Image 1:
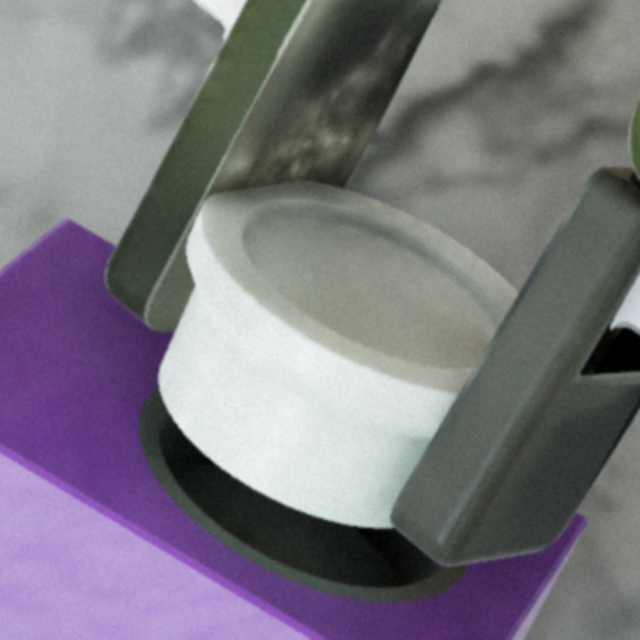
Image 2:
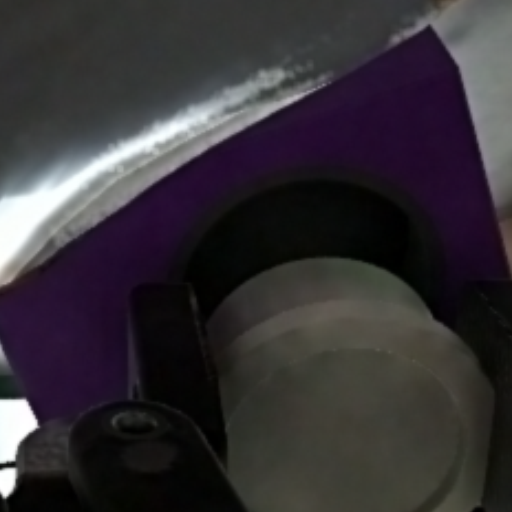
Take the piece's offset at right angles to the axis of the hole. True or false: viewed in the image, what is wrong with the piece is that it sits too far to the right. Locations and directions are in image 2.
False
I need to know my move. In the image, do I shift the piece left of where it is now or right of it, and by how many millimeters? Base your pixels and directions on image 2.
Right of it, 1.7 mm
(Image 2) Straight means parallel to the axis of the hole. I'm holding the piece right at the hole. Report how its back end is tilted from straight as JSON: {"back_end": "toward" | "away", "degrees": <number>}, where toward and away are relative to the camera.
{"back_end": "toward", "degrees": 2}
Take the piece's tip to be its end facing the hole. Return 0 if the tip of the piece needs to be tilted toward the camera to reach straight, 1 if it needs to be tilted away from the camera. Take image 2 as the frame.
0
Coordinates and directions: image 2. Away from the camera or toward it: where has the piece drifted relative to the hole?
Away from it
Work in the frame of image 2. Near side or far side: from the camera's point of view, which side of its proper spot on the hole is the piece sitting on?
Far side
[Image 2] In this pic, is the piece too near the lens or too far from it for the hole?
Too far
